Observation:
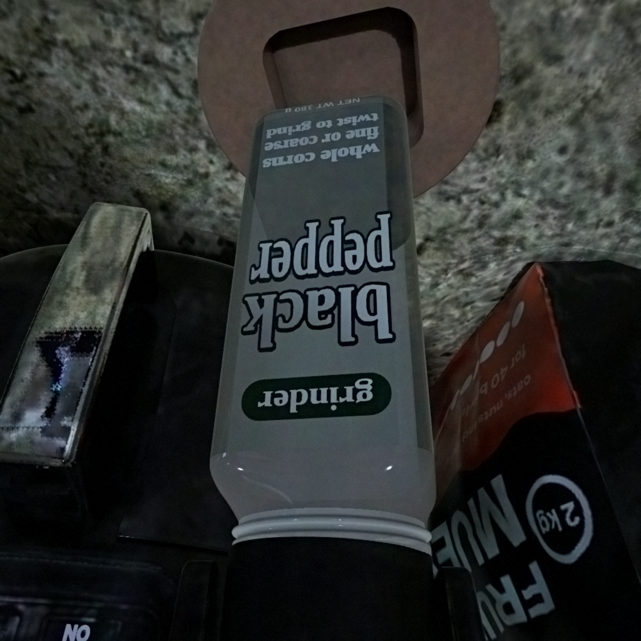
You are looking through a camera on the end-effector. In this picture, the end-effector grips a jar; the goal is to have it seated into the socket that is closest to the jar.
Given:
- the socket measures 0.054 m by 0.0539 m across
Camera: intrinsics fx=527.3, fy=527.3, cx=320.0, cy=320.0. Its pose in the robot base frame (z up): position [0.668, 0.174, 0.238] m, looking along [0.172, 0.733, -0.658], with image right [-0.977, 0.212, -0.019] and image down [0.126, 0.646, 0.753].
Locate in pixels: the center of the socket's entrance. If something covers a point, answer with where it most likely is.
[347, 96]
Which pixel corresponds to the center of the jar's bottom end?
[337, 156]
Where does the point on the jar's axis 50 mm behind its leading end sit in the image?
[335, 267]
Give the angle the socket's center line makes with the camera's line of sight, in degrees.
26°
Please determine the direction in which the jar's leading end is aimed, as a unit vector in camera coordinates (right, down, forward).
[0.03, -0.86, 0.51]
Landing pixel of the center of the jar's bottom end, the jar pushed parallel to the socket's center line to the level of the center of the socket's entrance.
[337, 131]
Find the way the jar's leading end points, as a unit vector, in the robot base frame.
[-0.05, -0.18, -0.98]
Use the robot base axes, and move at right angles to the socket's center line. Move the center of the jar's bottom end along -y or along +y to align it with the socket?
-y
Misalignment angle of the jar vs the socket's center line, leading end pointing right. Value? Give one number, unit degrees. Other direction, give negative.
1
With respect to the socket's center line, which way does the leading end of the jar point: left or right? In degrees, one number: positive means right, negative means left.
1
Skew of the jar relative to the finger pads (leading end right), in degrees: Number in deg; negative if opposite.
0
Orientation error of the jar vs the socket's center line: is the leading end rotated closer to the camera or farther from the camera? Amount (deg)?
closer, 11°
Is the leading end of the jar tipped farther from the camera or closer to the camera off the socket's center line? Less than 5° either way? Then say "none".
closer
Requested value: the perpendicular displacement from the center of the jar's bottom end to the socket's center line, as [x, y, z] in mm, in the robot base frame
[-6.1, -12.8, 0.0]
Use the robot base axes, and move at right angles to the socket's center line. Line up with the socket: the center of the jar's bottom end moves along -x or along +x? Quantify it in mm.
-x, 6.1 mm
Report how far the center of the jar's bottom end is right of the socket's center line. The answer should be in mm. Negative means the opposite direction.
-3.9
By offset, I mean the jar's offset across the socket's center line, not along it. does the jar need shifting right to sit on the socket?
yes
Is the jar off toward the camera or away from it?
away
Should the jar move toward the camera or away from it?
toward
